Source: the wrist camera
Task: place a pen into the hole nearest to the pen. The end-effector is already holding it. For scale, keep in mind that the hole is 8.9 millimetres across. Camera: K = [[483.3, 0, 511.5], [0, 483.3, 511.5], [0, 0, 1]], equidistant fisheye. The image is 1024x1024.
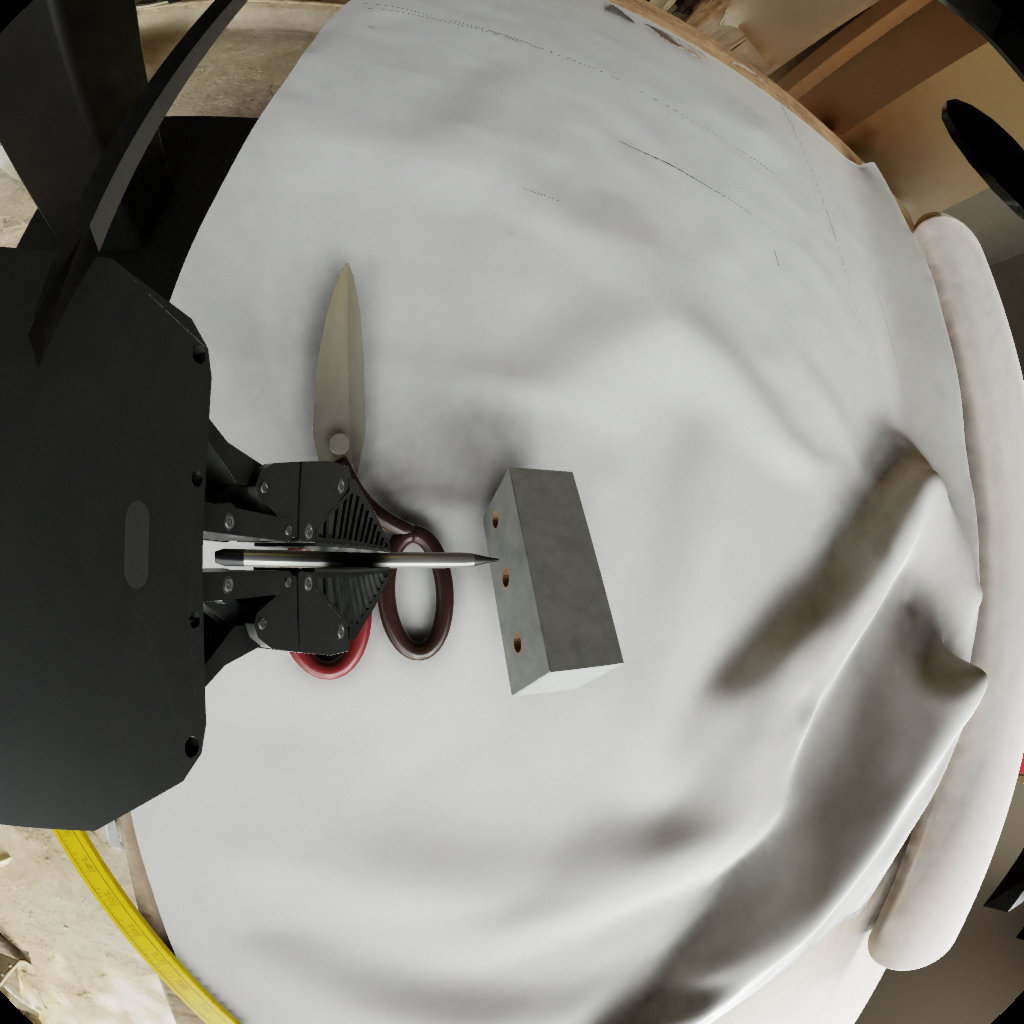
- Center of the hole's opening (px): [505, 577]
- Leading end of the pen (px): [498, 559]
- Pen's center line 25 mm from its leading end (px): [450, 560]
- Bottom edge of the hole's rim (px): [505, 587]
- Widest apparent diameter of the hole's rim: 19 px
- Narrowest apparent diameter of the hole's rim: 7 px
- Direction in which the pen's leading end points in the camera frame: [0.90, 0.03, 0.44]
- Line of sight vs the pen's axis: 65°
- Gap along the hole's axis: 1.8 mm
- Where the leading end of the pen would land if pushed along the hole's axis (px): [502, 559]
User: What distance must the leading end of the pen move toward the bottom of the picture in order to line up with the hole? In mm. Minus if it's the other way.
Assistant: 8.8
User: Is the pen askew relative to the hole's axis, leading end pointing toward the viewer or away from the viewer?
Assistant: Away
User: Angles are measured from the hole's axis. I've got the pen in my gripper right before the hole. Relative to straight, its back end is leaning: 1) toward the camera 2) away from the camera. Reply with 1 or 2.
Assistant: 1
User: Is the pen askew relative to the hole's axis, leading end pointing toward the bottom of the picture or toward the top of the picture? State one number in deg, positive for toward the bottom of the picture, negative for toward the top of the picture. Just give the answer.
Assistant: -1
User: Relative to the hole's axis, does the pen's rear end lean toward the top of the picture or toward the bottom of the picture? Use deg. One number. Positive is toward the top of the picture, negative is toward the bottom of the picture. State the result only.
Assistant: -1
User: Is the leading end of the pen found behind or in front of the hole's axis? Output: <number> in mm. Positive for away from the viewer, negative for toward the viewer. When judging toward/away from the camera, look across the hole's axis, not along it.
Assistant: 4.3
